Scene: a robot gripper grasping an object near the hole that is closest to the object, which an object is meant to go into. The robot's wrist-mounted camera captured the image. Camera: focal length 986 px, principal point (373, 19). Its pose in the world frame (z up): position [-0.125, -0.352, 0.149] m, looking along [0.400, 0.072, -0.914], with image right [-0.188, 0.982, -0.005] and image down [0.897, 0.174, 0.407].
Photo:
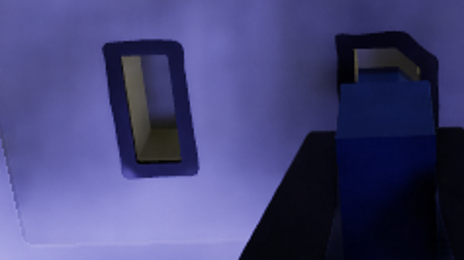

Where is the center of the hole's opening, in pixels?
(388, 101)
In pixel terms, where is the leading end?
(387, 117)
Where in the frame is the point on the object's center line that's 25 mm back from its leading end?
(388, 205)
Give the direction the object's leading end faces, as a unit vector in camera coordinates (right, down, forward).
[0.01, -0.34, 0.94]
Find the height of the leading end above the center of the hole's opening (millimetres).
6.5 mm
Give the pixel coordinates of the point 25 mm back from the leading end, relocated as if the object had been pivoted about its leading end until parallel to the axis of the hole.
(388, 216)
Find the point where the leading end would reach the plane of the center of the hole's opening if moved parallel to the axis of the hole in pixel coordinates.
(386, 96)
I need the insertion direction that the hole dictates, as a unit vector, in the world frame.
[0.00, 0.00, -1.00]
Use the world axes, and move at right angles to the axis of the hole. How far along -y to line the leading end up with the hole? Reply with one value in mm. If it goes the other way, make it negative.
-0.4
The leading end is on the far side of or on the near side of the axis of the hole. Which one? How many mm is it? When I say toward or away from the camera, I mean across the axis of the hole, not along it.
near side, 0.8 mm
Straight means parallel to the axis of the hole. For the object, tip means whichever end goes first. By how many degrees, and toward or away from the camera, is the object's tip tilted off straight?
4 degrees, away from the camera.
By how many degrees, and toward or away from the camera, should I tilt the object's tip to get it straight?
4 degrees, toward the camera.
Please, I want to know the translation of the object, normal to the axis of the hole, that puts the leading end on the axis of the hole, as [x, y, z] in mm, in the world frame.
[0.8, 0.4, 0.0]
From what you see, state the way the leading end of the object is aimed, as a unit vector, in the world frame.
[0.07, 0.01, -1.00]
